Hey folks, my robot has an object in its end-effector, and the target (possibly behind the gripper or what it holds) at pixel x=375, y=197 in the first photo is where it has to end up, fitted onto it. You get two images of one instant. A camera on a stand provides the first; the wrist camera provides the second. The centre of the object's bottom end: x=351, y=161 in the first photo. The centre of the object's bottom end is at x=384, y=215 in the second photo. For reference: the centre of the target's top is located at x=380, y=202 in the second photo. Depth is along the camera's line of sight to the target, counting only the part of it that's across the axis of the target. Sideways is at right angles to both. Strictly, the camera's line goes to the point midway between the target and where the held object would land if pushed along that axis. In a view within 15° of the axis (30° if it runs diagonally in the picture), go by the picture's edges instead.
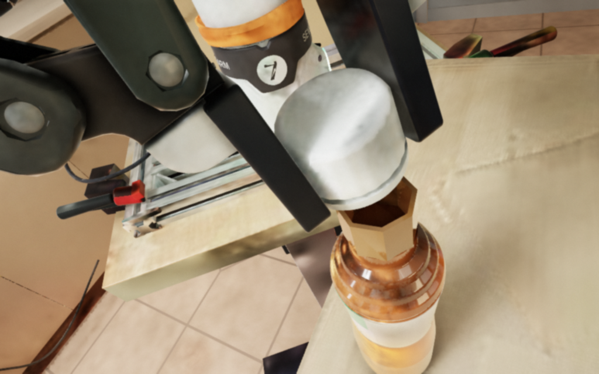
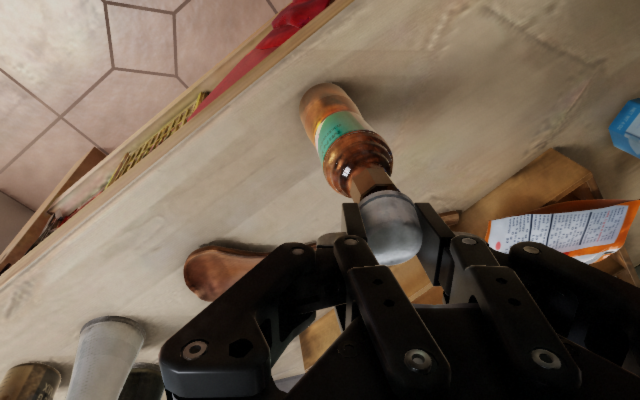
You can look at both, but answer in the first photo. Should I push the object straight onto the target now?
No. Tilt the object's rear end 7° right and 7° to the far side, pivoting on its leading end. Shift the object 4.6 mm right and 1.1 mm to the near side. Then guide it straight on.
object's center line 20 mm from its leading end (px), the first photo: x=327, y=109
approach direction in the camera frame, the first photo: [0.27, 0.64, 0.72]
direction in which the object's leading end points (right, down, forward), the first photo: [0.39, 0.52, 0.77]
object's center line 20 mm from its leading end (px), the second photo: x=391, y=244
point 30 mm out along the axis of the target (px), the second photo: x=401, y=239
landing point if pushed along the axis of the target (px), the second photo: x=374, y=198
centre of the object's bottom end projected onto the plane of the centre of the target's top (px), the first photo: x=358, y=197
